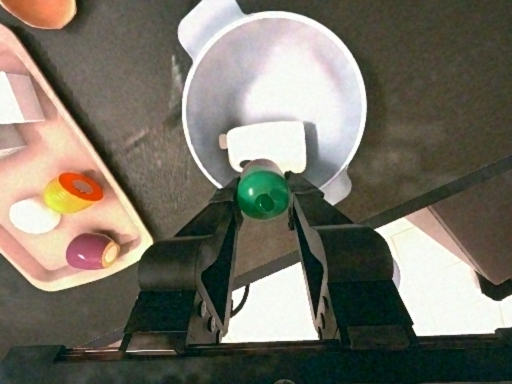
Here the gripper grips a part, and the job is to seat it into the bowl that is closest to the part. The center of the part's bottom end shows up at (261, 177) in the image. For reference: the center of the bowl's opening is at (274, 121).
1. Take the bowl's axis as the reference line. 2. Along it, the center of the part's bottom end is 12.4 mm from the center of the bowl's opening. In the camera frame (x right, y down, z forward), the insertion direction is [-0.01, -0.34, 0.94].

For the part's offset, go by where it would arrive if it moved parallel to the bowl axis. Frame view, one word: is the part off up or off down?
down
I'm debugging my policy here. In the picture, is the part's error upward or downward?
Downward
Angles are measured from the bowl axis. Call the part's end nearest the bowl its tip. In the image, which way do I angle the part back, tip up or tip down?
Tip down
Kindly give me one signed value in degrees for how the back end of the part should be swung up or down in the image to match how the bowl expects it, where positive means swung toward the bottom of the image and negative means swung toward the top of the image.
-5.2°
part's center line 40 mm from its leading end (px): (264, 207)
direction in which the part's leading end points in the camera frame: [-0.01, -0.43, 0.90]
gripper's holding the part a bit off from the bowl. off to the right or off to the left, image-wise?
to the left
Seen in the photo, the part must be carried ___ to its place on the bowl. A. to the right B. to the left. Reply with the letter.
A
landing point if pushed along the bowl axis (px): (261, 172)
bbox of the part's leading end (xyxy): [241, 157, 282, 196]
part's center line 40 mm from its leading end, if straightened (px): (263, 200)
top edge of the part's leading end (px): (261, 157)
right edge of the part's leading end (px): (282, 177)
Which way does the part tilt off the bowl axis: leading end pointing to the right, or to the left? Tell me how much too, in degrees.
left, 0.4°
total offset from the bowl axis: 36.0 mm
